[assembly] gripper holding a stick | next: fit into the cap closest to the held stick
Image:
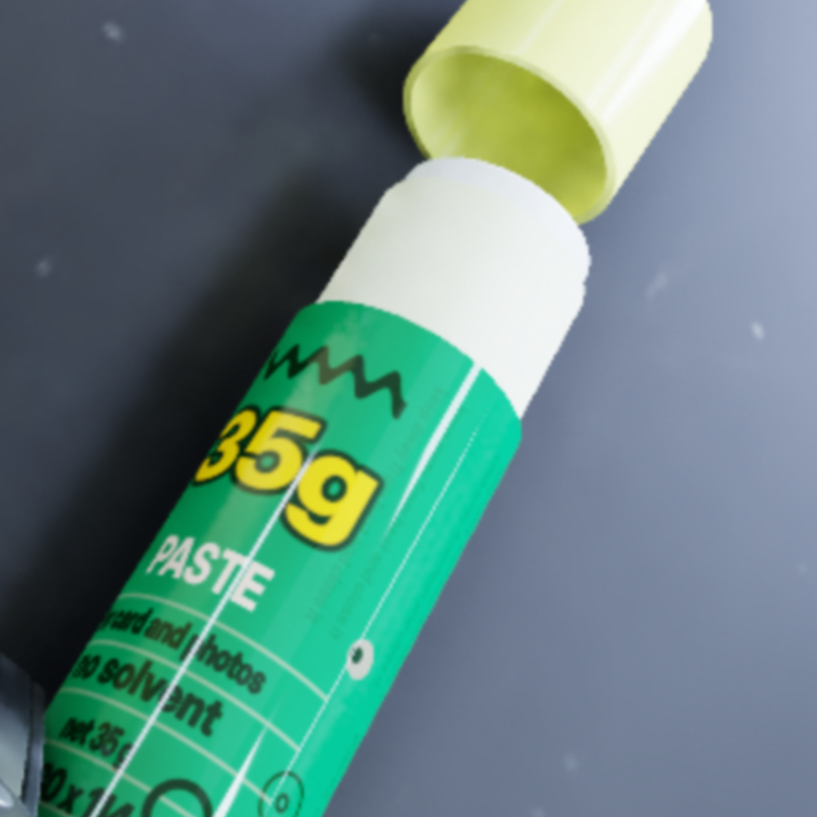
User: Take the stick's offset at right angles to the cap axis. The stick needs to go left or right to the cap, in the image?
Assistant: Left

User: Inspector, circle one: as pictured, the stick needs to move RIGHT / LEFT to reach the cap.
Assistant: Left

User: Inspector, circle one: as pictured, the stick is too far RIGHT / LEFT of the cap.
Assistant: Right

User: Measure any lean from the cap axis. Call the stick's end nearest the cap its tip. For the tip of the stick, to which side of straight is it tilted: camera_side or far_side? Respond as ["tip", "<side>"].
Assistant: ["tip", "camera_side"]

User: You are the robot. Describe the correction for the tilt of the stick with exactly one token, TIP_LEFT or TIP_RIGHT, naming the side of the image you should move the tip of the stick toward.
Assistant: TIP_RIGHT

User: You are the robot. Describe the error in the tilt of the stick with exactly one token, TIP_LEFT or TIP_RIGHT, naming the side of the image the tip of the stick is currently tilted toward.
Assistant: TIP_LEFT

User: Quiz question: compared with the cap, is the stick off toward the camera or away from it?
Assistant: Toward it
